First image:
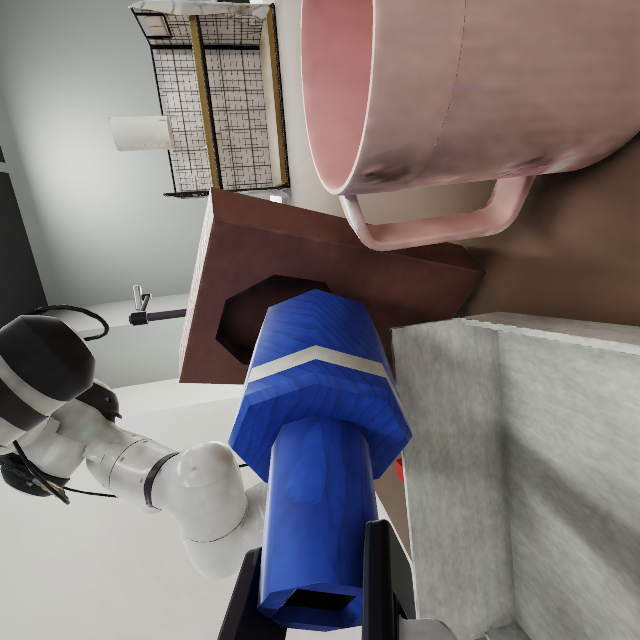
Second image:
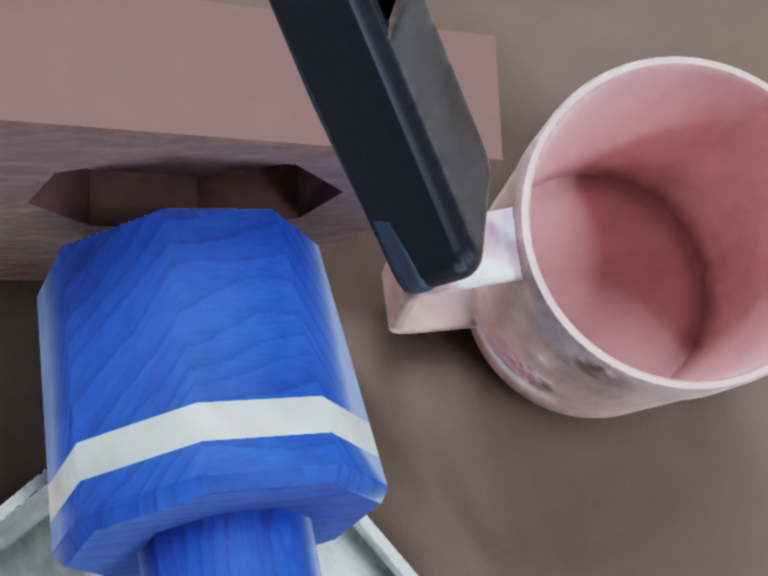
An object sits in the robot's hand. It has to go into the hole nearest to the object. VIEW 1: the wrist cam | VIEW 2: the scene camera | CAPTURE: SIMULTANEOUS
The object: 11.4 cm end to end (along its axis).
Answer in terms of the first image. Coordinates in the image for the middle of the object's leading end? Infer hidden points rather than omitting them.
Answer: [318, 341]

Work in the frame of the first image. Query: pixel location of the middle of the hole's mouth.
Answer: [281, 326]

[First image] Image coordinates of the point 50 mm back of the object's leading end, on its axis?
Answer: [319, 420]

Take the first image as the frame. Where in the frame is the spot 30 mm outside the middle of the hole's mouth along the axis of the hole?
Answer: [292, 370]

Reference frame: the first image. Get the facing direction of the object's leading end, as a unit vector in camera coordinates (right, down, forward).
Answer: [-0.02, -0.59, 0.81]

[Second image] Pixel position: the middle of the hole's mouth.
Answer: [186, 197]

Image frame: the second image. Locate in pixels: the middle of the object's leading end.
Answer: [178, 269]

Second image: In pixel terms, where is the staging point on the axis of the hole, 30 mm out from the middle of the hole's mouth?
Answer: [189, 334]

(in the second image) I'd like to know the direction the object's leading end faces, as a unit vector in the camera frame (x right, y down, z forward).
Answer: [-0.21, -0.90, 0.38]

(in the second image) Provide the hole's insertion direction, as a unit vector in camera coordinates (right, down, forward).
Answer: [-0.05, -0.98, 0.17]

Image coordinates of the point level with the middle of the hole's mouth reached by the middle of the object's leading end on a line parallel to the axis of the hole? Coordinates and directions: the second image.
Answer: [177, 214]

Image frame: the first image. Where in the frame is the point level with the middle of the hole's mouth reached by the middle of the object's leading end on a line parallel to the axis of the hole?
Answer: [312, 324]

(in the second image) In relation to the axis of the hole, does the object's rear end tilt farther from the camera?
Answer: no

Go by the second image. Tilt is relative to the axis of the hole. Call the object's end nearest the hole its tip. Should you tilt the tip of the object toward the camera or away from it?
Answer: toward

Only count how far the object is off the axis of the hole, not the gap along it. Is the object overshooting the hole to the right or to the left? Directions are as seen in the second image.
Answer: left

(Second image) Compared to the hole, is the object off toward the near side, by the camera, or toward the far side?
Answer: Toward the far side, 16.6 mm.

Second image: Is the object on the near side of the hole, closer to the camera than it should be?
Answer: No

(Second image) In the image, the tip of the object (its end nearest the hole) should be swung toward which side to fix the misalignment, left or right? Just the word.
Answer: right

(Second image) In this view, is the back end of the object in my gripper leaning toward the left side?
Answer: No
